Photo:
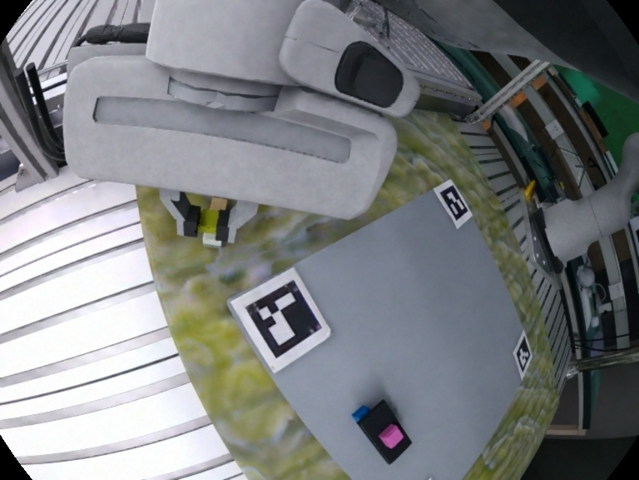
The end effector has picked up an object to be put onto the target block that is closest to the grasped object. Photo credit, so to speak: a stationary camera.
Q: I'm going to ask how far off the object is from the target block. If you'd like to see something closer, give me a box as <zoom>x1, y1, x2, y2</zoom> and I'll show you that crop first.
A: <zoom>170, 170, 270, 270</zoom>
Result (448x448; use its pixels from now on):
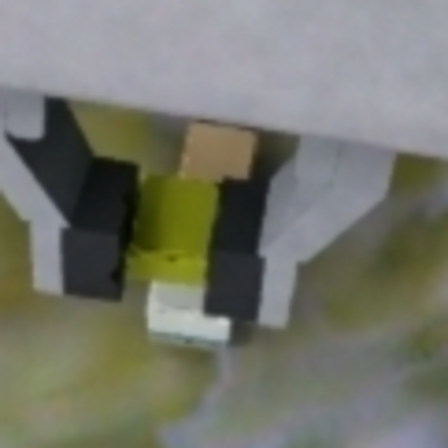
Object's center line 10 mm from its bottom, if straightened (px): (176, 218)
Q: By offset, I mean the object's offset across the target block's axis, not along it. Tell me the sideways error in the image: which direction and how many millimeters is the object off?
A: Left, 3.9 mm
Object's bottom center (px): (176, 242)
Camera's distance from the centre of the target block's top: 21.9 cm
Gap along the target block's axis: 10.9 mm
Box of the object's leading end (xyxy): [127, 196, 225, 289]
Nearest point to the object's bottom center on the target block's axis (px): (198, 231)
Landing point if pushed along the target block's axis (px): (177, 265)
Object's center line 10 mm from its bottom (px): (176, 218)
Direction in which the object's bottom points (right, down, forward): [-0.37, 0.35, 0.86]
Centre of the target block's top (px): (197, 254)
